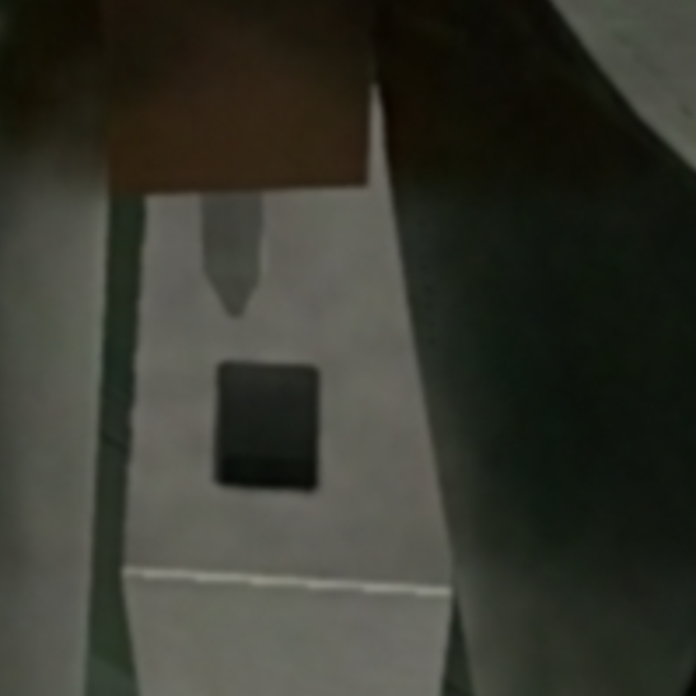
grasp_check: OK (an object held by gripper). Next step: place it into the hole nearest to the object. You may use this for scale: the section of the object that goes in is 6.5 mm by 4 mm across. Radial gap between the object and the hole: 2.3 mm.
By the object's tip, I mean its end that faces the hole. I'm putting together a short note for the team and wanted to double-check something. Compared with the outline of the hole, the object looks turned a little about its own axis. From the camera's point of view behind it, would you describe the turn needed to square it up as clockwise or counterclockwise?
Clockwise
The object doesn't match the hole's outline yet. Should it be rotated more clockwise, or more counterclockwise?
It should be rotated more clockwise.
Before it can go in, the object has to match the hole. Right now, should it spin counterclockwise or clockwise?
clockwise
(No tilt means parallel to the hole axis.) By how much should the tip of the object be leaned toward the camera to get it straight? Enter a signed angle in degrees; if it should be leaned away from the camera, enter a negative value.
-5°
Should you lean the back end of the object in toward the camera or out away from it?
toward
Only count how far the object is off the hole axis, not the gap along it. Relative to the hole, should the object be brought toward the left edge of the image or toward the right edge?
It should be brought toward the right edge.
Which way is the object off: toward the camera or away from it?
Toward the camera, 6 mm.
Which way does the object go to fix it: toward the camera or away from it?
Away from the camera, 6 mm.
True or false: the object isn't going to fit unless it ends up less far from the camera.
False
